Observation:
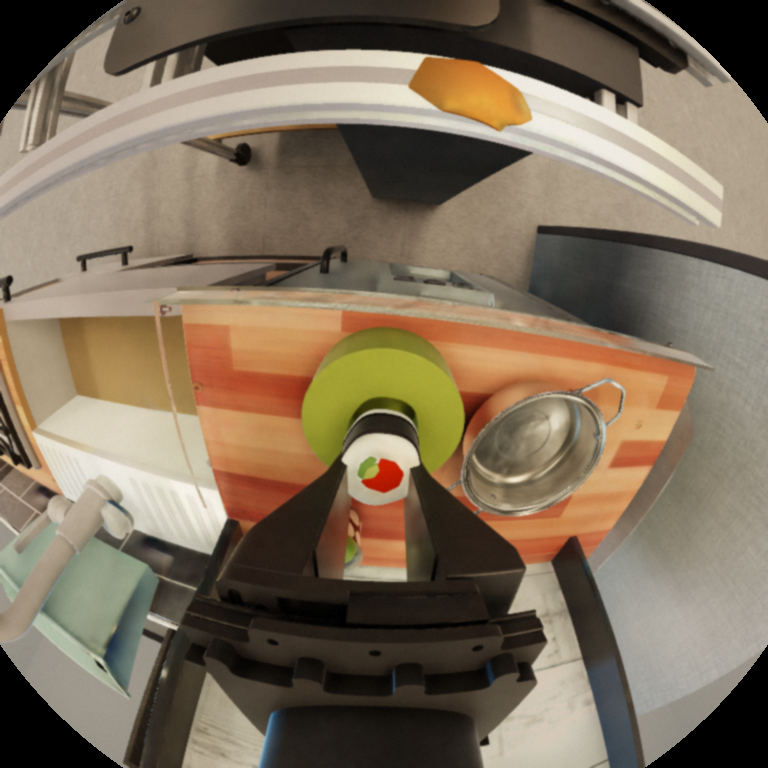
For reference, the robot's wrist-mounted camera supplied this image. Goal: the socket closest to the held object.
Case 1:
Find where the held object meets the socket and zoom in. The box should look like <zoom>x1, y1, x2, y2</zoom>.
<zoom>300, 350, 480, 530</zoom>
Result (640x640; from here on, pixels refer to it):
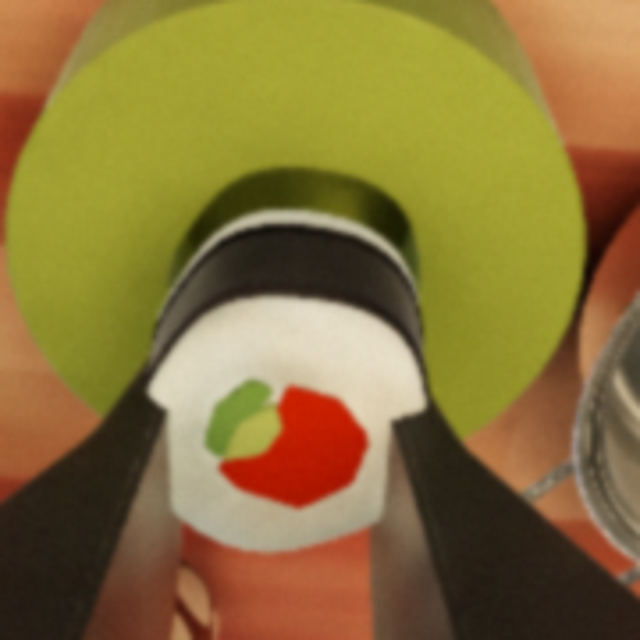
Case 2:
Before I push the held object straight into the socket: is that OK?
No. Tilt the held object's tail end 11° away from the camera, pivoting on its leading end. Then slide it straight in.
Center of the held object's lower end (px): (288, 323)
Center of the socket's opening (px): (293, 274)
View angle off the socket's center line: 34°
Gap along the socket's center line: 0.0118 m
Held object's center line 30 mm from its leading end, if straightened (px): (280, 483)
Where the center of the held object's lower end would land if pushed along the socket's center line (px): (290, 273)
